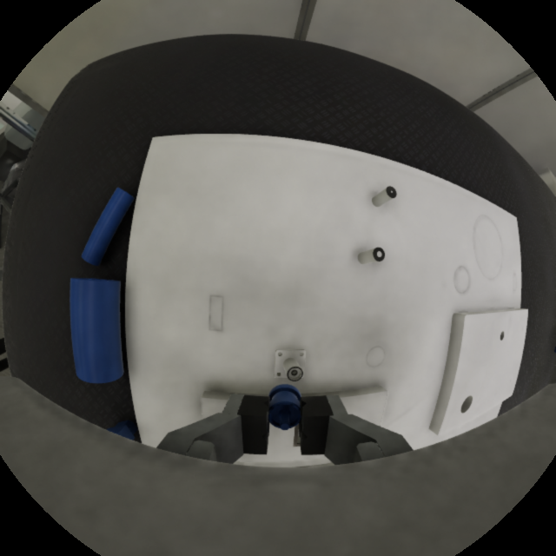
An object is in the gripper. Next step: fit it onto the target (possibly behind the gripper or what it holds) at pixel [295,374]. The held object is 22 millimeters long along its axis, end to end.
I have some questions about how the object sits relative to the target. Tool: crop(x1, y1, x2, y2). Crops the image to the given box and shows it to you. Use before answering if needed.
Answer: crop(240, 340, 340, 440)
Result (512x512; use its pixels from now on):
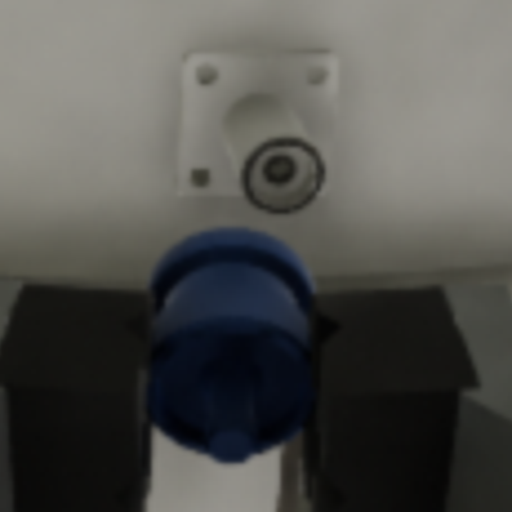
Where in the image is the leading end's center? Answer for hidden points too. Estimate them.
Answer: (230, 298)
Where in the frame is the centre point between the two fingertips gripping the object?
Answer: (229, 357)
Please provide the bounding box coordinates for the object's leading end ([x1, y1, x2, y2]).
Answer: [145, 225, 315, 366]
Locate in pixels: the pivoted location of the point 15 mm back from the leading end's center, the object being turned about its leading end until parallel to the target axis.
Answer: (259, 389)
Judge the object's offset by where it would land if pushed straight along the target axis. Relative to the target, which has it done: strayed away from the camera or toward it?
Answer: away
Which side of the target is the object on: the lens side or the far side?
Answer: the far side
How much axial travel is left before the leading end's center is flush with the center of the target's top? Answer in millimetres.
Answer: 17.2 mm
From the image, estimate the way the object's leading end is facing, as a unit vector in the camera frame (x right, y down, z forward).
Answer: [0.03, 0.02, 1.00]
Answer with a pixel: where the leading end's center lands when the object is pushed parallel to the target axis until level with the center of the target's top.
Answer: (205, 218)
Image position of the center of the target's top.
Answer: (283, 177)
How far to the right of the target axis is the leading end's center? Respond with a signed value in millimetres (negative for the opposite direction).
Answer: -8.7
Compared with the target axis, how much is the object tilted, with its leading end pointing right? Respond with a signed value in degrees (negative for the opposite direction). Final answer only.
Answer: 8
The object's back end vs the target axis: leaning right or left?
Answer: left
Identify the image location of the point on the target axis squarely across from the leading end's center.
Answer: (321, 251)
